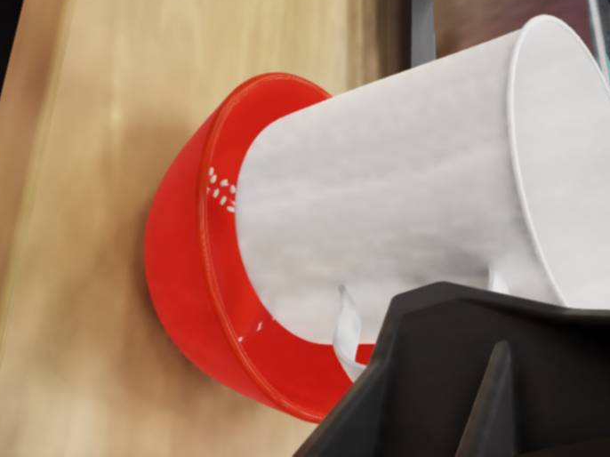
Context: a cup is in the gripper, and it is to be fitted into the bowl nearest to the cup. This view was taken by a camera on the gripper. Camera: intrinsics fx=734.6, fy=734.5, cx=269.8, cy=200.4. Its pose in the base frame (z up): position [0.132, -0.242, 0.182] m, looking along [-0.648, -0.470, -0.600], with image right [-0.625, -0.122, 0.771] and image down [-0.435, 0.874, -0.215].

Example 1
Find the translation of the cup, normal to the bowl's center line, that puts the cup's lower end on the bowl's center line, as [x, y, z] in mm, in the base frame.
[-15.5, -3.8, 0.0]
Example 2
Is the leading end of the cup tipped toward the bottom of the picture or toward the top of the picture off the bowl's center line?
Up
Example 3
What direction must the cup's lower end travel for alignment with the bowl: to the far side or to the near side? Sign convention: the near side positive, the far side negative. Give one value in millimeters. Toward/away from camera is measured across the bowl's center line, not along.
-15.2
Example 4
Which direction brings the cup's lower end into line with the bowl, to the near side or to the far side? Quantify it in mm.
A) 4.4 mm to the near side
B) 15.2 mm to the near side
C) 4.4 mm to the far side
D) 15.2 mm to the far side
D
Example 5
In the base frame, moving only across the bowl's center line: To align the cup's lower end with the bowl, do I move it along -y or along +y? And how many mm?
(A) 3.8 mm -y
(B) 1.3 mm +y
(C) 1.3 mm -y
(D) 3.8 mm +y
A
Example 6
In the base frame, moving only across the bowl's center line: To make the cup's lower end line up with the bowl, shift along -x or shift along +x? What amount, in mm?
15.5 mm -x
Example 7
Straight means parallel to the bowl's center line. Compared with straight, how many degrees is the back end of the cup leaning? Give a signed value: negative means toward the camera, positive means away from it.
-4°
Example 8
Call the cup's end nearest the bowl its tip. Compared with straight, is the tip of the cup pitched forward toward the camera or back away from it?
The tip is pitched back away from the camera.
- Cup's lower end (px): (310, 228)
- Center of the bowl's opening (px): (320, 243)
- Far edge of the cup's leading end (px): (371, 215)
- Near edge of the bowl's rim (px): (210, 270)
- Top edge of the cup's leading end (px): (288, 120)
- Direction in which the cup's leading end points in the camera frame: [-0.73, 0.18, 0.66]
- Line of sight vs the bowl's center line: 56 deg
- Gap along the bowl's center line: 7.9 mm
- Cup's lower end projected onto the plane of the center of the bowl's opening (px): (289, 233)
